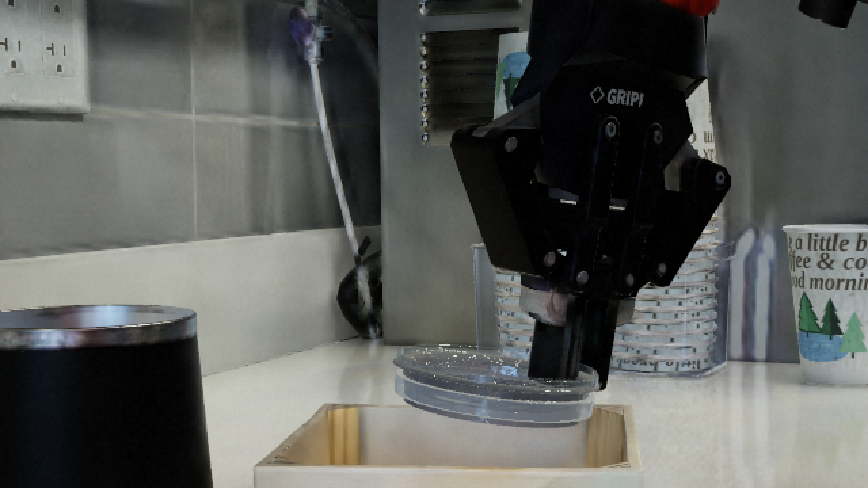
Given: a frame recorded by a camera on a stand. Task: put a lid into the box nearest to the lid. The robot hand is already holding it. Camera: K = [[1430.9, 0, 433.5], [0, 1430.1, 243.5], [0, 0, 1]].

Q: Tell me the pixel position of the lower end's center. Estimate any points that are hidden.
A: (491,408)
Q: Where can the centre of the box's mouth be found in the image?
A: (462,434)
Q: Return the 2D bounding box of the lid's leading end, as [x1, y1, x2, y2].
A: [403, 391, 580, 428]
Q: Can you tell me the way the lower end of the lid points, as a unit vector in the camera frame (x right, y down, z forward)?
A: [-0.12, 0.99, 0.06]
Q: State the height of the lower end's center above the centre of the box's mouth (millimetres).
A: 10.4 mm
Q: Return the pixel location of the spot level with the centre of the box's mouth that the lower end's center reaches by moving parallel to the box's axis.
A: (492,435)
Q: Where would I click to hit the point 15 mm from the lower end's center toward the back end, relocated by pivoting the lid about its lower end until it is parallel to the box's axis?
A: (491,369)
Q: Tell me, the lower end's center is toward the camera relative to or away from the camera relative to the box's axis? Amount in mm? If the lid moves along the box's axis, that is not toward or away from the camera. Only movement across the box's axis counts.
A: Hard to tell from this view: somewhere between 12.0 mm toward and 0.0 mm. I'd look again from closer, or from another side.
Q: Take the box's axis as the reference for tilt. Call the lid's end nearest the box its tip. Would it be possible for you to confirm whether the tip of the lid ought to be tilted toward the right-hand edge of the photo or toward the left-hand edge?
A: It ought to be tilted toward the right-hand edge.
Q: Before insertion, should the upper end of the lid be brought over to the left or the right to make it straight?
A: left
